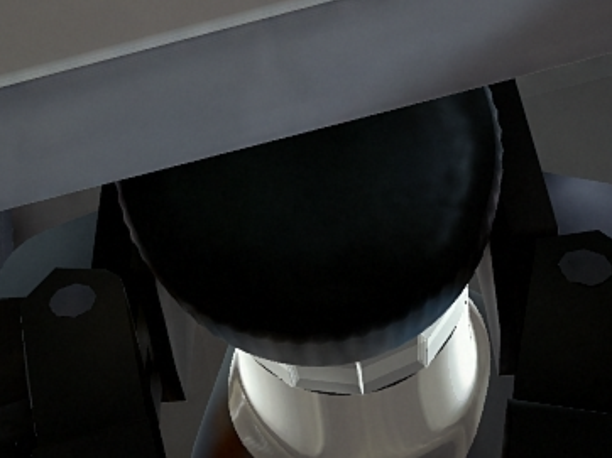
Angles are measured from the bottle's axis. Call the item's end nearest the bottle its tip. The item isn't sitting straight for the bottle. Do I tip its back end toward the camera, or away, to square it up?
Away

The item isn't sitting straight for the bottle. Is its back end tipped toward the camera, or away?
Toward

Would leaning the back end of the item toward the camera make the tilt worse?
Yes

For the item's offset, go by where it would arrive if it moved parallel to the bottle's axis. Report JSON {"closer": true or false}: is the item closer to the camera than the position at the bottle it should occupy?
{"closer": true}

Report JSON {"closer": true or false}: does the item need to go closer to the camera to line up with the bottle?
{"closer": false}

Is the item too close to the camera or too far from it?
Too close

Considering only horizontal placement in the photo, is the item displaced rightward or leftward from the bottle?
It's displaced leftward.

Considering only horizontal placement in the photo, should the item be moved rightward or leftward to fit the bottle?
It should be moved rightward.

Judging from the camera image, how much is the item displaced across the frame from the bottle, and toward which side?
2 mm toward the left
